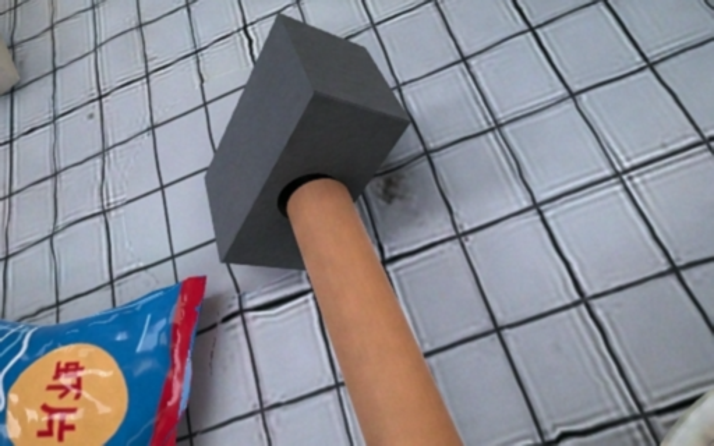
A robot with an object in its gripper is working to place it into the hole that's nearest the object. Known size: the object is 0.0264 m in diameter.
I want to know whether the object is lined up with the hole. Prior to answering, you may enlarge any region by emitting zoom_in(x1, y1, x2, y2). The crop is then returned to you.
zoom_in(170, 90, 450, 370)
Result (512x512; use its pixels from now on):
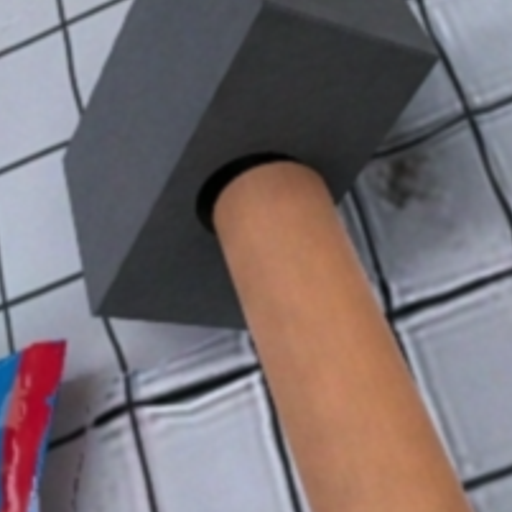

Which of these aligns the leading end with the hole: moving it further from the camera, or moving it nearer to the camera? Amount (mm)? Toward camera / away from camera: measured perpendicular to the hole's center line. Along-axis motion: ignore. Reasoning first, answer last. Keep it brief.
Leading end at [269, 204], hole at [255, 197]
Gap along the axis ≈ 1.3 mm
Pushed straight in, it lands at [268, 200]
Its miss has a component of 6.3 px further from the camera
Scale that way ≈ 3.03 px/mm
Offset = 6.3 / 3.03 = 2.1 mm
So: nearer, 2.1 mm

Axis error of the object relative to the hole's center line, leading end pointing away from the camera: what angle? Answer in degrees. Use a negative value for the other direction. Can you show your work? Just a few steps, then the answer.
Leading end at [269, 204]
50 mm back along its center line: [341, 386]
If it were straight, that would be at [337, 387]
The difference has a component of 0.7 px further from the camera
At about 2.66 px/mm, that's 0.7 / 2.66 = 0.3 mm
Its back end leans asin(0.3 / 50) = 0° that way
So: 0

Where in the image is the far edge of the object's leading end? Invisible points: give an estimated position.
[282, 239]

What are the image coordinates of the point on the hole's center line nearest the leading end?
[256, 202]
